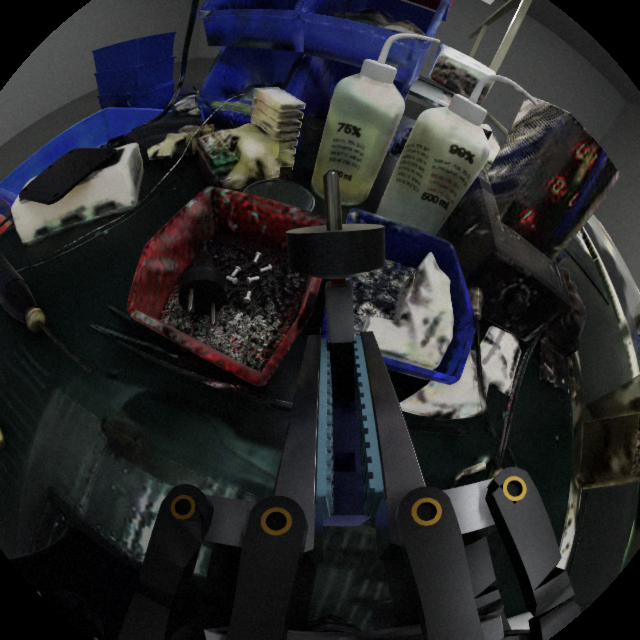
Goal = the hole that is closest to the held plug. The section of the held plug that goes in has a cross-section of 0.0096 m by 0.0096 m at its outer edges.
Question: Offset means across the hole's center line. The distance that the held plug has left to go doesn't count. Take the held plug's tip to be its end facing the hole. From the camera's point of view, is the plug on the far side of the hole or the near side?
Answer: The near side

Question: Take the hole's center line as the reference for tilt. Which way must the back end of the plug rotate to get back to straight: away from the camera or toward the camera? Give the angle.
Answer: Toward the camera, 13.0°

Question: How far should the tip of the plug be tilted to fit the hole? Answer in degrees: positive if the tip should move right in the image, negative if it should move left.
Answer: -11.9°

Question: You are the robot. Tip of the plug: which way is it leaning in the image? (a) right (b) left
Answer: a
